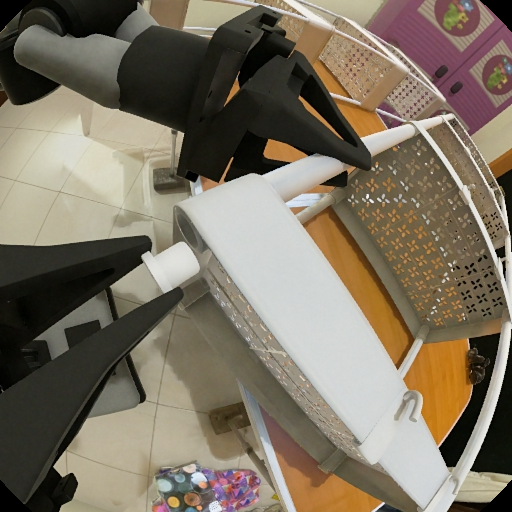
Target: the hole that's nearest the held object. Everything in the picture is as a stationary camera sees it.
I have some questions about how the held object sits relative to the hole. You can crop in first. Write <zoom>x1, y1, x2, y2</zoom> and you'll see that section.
<zoom>120, 180, 260, 320</zoom>
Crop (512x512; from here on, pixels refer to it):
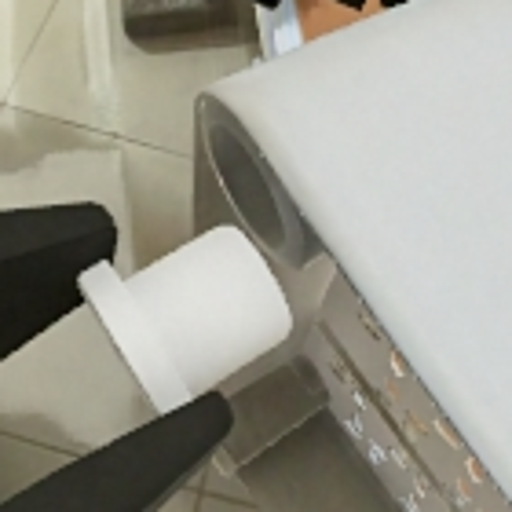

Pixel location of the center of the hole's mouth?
(246, 187)

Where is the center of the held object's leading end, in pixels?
(259, 277)

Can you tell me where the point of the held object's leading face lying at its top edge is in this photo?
(226, 220)

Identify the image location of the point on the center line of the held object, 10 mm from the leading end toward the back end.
(174, 330)

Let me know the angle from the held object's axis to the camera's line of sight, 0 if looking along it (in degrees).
78 deg

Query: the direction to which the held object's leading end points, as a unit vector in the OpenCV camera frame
[0.75, -0.50, 0.42]

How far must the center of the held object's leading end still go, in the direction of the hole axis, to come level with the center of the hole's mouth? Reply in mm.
3 mm

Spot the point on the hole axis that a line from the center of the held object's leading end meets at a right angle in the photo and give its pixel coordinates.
(223, 200)

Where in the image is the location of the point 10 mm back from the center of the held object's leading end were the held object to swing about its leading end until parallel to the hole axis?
(174, 330)

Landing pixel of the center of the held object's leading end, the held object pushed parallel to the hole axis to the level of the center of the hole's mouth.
(280, 264)

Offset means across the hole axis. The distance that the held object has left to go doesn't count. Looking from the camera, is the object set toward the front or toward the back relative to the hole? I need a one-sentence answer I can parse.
It is set toward the back.

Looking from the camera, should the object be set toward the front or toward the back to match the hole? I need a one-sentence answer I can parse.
It should be set toward the front.

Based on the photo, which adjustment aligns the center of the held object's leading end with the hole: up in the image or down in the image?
Up

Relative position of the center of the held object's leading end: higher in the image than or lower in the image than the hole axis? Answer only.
Lower

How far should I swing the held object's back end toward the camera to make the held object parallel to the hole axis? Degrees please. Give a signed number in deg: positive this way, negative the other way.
1
